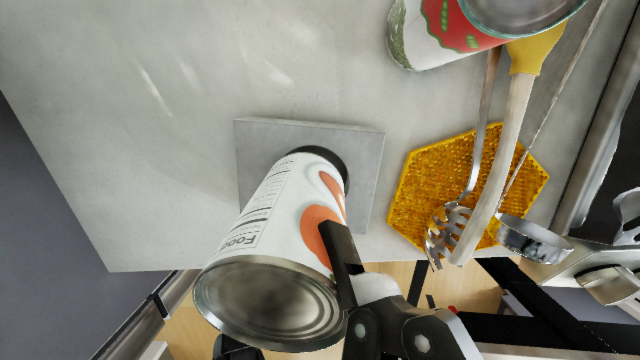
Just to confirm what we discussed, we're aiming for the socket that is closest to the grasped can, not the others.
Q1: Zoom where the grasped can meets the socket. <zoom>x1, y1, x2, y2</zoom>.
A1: <zoom>150, 20, 460, 330</zoom>
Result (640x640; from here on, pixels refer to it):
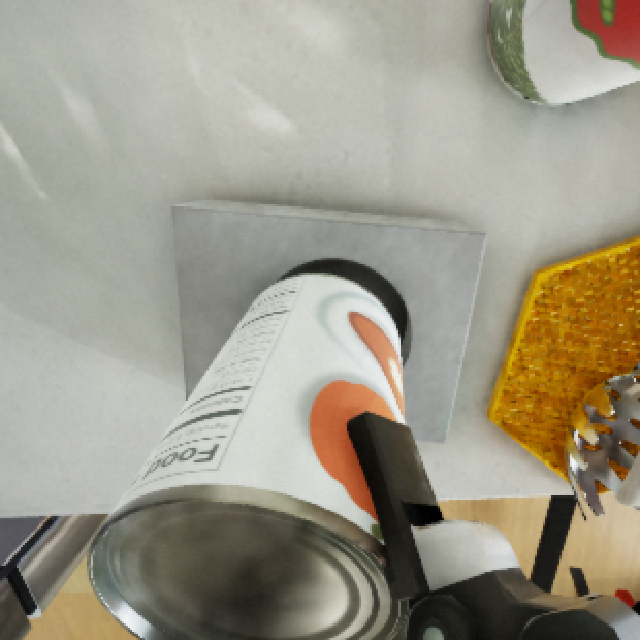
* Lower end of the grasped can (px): (320, 347)
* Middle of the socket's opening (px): (333, 337)
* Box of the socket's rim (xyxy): [255, 259, 411, 406]
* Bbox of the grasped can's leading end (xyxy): [243, 271, 399, 410]
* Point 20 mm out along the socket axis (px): (330, 354)
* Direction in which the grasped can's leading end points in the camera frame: [0.08, -0.48, 0.87]
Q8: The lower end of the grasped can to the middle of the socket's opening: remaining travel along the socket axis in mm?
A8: Can't tell exactly at this size: roughly 0 to 20 mm. A closer look would settle it.
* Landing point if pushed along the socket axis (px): (324, 335)
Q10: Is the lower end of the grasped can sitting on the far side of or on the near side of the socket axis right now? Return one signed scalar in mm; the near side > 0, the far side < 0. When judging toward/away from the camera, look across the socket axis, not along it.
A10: 0
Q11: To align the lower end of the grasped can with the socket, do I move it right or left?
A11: Right
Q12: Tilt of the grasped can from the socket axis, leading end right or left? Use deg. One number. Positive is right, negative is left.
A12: +1
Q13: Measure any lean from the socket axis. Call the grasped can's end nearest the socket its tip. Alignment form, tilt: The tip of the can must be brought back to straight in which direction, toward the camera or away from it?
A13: The tip must be brought back 8° away from the camera.
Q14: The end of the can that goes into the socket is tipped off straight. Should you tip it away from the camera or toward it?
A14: away
